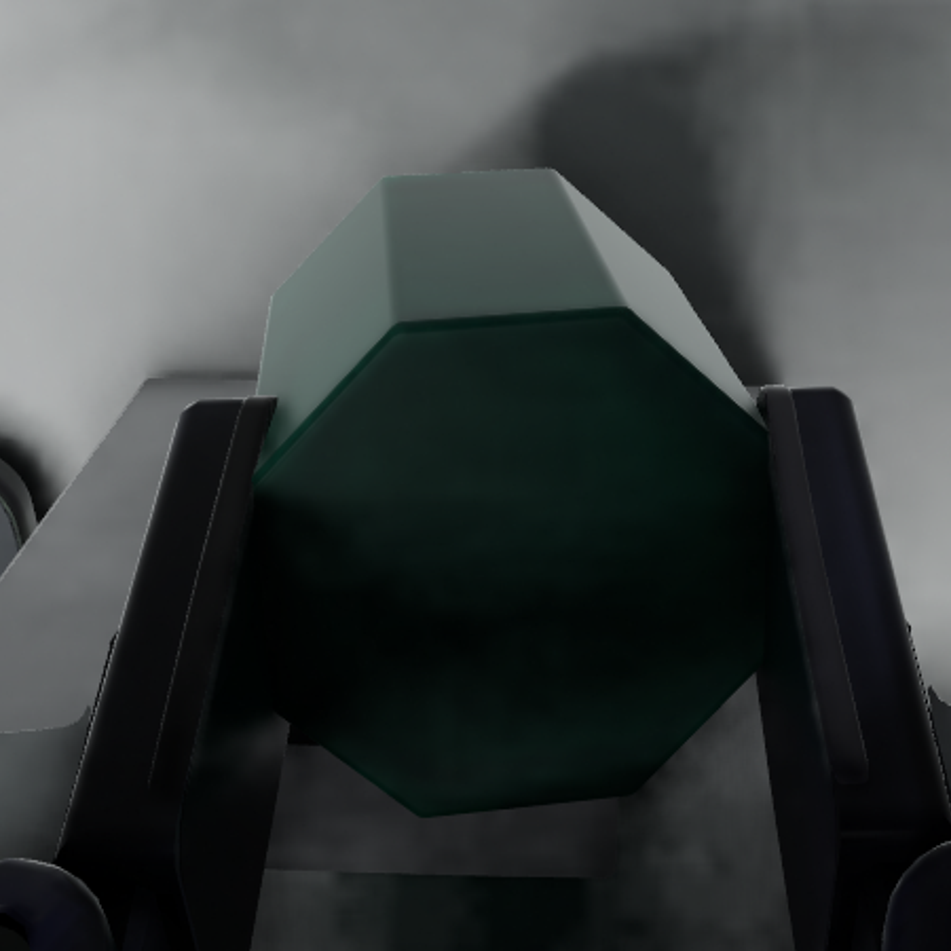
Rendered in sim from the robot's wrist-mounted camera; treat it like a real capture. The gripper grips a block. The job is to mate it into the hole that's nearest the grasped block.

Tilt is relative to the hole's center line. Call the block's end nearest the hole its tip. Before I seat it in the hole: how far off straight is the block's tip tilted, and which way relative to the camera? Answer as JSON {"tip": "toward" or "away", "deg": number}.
{"tip": "toward", "deg": 3}
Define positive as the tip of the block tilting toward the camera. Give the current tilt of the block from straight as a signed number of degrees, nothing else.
3
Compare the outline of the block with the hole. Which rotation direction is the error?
Counterclockwise
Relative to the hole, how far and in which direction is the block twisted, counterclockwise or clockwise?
It's twisted 11° counterclockwise.
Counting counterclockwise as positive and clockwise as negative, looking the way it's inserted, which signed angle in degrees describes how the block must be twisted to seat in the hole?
-11°
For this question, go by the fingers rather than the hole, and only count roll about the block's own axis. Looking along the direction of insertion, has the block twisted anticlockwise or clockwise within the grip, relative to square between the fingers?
anticlockwise
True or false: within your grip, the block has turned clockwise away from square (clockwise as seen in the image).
False
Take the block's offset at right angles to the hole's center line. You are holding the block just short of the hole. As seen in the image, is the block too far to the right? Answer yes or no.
Yes
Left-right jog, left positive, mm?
9.1 mm
